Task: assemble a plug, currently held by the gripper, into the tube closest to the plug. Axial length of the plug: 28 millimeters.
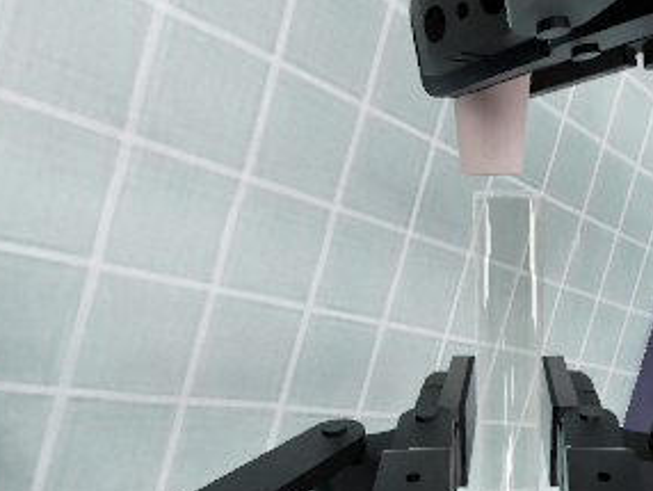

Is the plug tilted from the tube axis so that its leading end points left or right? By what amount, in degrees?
0°
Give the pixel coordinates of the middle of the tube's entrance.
[509, 192]
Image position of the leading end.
[491, 174]
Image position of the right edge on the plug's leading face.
[522, 174]
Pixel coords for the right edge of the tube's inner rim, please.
[541, 192]
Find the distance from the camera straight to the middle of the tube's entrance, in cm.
14.1 cm
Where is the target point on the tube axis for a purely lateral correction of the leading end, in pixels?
[509, 174]
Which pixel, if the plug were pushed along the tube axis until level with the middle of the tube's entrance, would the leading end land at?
[491, 192]
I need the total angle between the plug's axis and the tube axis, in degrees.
0
